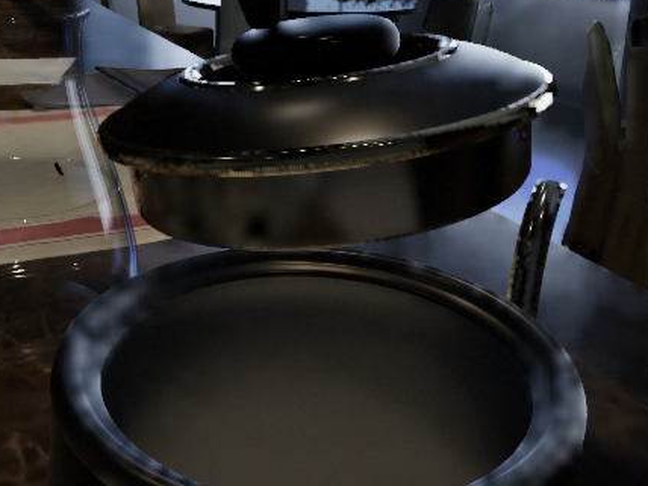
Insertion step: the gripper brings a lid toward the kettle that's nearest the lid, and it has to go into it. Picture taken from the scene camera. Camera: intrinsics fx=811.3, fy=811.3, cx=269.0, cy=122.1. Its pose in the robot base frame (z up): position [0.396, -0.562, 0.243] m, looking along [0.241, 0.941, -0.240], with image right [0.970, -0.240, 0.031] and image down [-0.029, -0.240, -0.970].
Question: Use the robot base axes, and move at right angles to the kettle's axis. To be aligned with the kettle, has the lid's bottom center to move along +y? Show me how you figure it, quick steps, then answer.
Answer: Move right ≈ -1.1 mm, along [0.95, -0.32, 0.00]
Move to the far side ≈ -9.2 mm, along [0.32, 0.95, 0.00]
y: -1.1 × -0.32 + -9.2 × 0.95 = -8.4 mm
Answer: No
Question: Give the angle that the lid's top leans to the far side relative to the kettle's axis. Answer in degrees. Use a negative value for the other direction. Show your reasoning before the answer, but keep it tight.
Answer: Bottom at (329,177)
20 mm back along its center line: (317,68)
If it were straight, that would be at (335,68)
The difference has a component of 0.2 px to the far side
At about 0.98 px/mm, that's 0.2 / 0.98 = 0.2 mm
Its top leans asin(0.2 / 20) = 1° that way, so its bottom points to the near side
Answer: 1
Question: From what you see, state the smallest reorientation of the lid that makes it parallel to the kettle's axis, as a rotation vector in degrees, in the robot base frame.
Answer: [3, 8, 0]
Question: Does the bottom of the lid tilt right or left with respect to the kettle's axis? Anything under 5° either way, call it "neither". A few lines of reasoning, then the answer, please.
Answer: Bottom at (329,177)
20 mm back along its center line: (317,68)
If it were straight, that would be at (335,68)
The difference has a component of 17.9 px left
At about 5.69 px/mm, that's 17.9 / 5.69 = 3.1 mm
Its top leans asin(3.1 / 20) = 9° that way, so its bottom points right
Answer: Right
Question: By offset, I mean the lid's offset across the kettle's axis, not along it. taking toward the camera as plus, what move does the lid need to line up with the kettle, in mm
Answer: +9.2 mm
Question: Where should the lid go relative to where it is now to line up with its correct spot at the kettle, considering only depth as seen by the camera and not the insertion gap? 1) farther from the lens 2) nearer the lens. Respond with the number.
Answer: 2
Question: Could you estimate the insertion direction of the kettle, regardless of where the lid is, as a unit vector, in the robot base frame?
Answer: [0.00, 0.00, -1.00]
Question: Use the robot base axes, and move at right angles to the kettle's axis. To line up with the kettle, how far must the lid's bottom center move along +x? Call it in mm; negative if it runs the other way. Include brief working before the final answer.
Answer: Move right ≈ -1.1 mm, along [0.95, -0.32, 0.00]
Move to the far side ≈ -9.2 mm, along [0.32, 0.95, 0.00]
x: -1.1 × 0.95 + -9.2 × 0.32 = -4.0 mm
Answer: -4.0
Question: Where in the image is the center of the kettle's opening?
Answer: (315,341)
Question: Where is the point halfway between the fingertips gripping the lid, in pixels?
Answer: (267,24)
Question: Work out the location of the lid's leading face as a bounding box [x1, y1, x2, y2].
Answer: [138, 127, 531, 252]
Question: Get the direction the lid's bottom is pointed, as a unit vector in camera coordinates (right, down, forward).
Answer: [0.13, 0.97, 0.22]
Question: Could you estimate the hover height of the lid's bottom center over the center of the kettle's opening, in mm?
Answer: 28.0 mm
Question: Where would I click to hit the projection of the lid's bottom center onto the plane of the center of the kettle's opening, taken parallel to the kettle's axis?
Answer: (322,317)
